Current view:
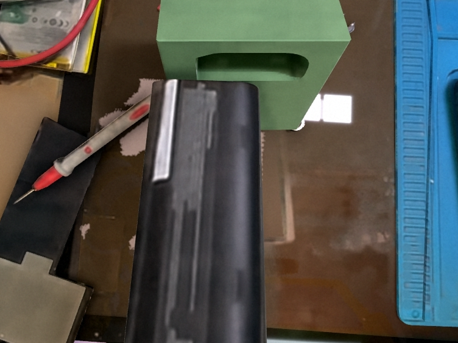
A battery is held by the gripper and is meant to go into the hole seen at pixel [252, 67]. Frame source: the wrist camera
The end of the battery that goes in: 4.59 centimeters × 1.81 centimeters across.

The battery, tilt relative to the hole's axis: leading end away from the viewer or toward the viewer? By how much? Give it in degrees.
9 degrees toward
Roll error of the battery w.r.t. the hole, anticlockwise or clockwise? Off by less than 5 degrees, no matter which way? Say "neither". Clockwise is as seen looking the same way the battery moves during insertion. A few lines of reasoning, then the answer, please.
Across its leading end, its midline runs from (154, 86) to (259, 89)
Matched to the hole, that would run from (155, 86) to (259, 89)
So it's rolled about 1° clockwise
So: neither
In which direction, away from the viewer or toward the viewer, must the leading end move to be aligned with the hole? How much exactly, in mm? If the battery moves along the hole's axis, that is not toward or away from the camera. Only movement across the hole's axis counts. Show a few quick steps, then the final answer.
Leading end at (207, 88), hole at (252, 67)
Gap along the axis ≈ 3.5 mm
Pushed straight in, it lands at (207, 81)
Its miss has a component of 11.7 px away from the viewer
Scale that way ≈ 1.36 px/mm
Offset = 11.7 / 1.36 = 8.6 mm
So: 8.6 mm toward
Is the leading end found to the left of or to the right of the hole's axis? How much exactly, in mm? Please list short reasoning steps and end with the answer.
Leading end at (207, 88), hole at (252, 67)
Gap along the axis ≈ 3.5 mm
Pushed straight in, it lands at (207, 81)
Its miss has a component of 45.3 px to the left
Scale that way ≈ 2.32 px/mm
Offset = 45.3 / 2.32 = 19.5 mm
So: 19.5 mm left
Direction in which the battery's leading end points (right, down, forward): [0.02, -0.94, 0.34]
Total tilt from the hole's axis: 9 degrees
